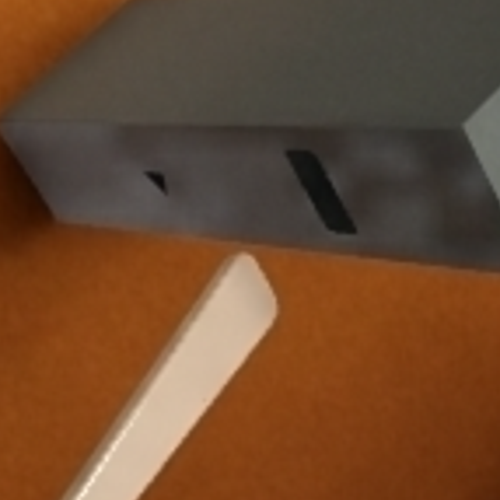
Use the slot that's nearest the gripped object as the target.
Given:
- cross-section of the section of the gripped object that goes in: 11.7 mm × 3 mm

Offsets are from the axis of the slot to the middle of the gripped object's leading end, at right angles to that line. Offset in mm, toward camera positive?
10.2 mm
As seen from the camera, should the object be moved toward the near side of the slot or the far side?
far
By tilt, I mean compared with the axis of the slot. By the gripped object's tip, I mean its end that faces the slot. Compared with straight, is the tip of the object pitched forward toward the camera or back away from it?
The tip is pitched back away from the camera.
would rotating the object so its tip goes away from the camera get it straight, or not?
no
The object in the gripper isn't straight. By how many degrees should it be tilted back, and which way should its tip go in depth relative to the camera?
18°, tip toward the camera
